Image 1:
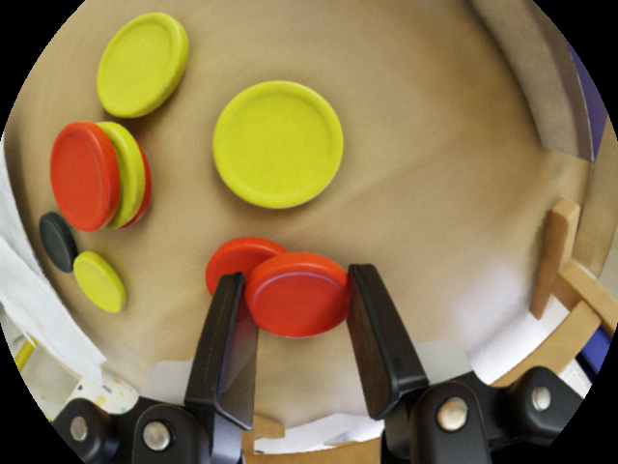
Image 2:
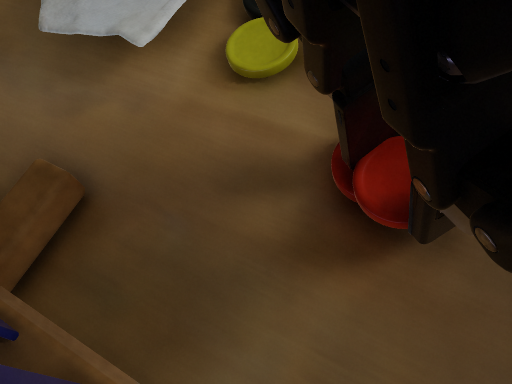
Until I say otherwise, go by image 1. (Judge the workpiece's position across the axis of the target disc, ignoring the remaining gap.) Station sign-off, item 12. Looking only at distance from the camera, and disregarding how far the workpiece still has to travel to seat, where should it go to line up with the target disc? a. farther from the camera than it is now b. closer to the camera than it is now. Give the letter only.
a

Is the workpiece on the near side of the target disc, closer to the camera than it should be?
Yes

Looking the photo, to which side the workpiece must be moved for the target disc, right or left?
Left

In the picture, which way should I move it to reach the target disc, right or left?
left

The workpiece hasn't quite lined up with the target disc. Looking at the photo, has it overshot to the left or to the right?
It has overshot to the right.

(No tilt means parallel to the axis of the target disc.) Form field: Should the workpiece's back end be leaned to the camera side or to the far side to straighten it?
The back end should be leaned 3° to the camera side.

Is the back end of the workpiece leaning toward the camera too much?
No
